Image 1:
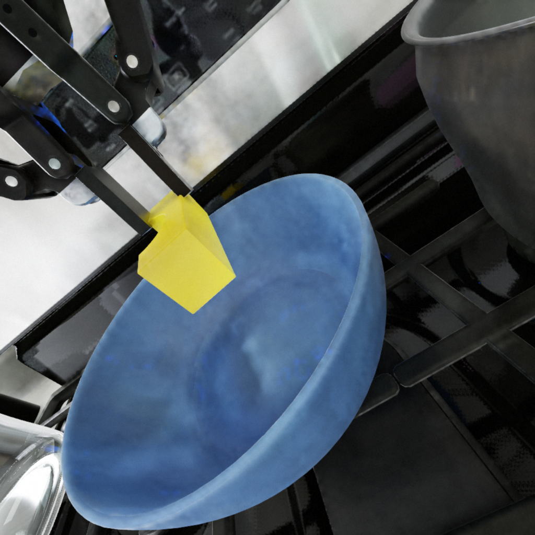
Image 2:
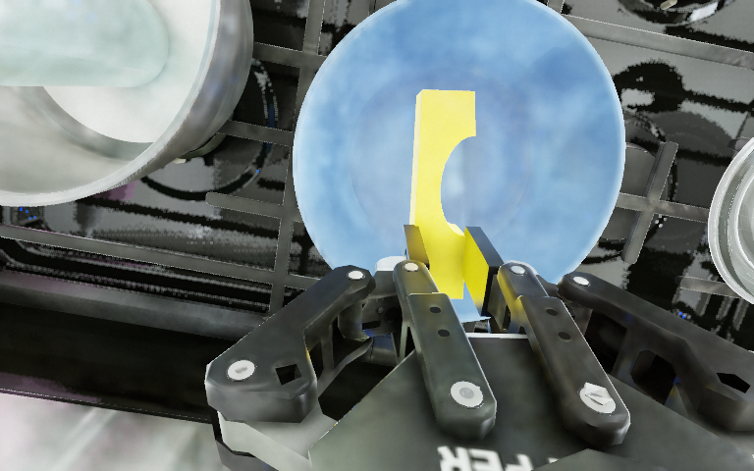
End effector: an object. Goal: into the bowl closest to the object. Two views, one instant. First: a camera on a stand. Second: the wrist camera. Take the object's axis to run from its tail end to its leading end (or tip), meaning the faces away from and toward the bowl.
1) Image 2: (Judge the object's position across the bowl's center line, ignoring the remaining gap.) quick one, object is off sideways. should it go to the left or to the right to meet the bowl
to the right
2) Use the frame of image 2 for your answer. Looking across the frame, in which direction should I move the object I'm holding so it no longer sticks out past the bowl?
To the right.
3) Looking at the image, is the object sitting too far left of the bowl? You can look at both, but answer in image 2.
Yes
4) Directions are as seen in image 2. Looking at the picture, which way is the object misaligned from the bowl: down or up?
Down
